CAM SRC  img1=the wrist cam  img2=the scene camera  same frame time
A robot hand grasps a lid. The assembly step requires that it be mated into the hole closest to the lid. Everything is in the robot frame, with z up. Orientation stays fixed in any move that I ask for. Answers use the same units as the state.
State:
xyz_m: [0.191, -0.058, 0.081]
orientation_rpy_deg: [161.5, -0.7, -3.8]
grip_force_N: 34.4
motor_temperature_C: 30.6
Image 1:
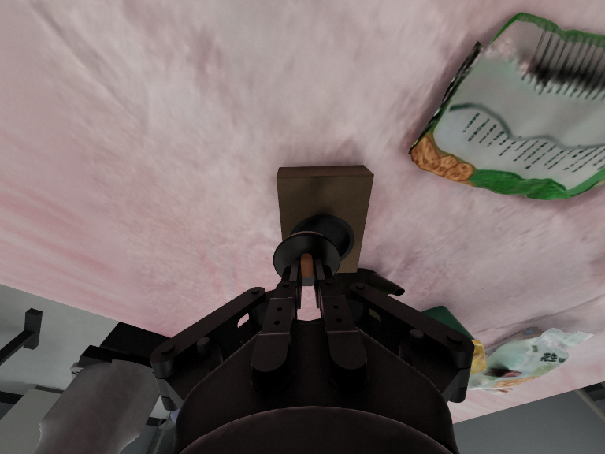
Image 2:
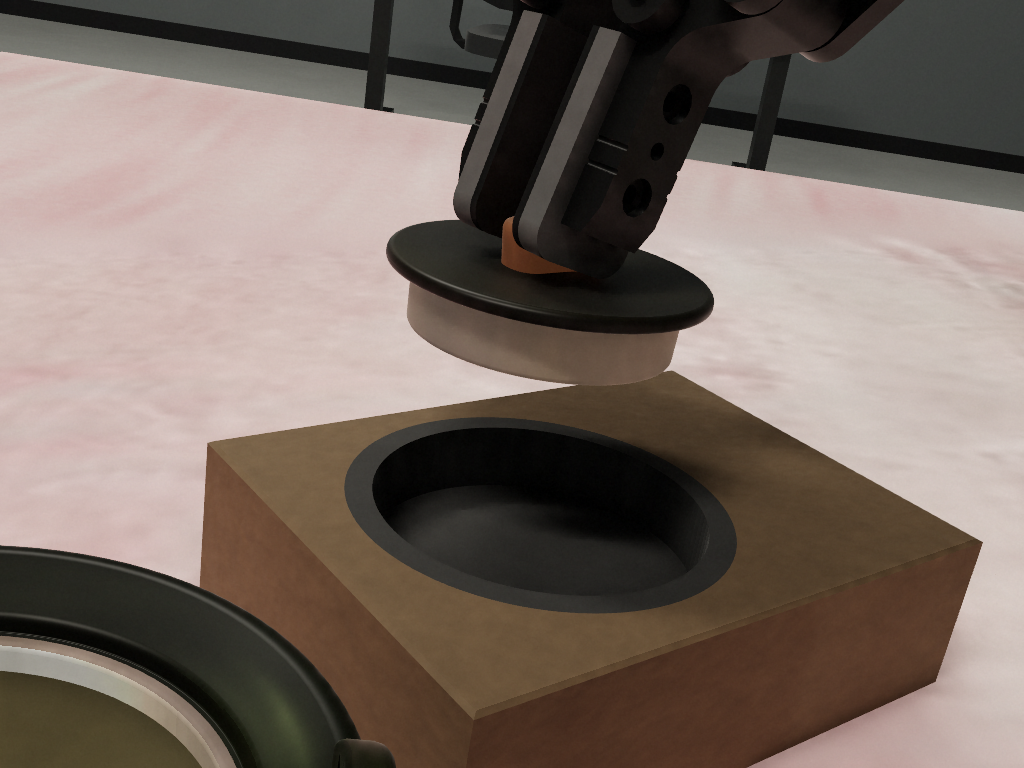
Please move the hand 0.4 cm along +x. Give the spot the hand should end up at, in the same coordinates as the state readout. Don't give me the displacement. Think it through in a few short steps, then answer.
Now at [0.191, -0.058, 0.081]
Move by [0.004, 0.000, 0.000]
x: 0.191 + 0.004 = 0.195
y: -0.058 + 0.000 = -0.058
z: 0.081 + 0.000 = 0.081
Answer: [0.195, -0.058, 0.081]
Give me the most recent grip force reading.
34.4 N
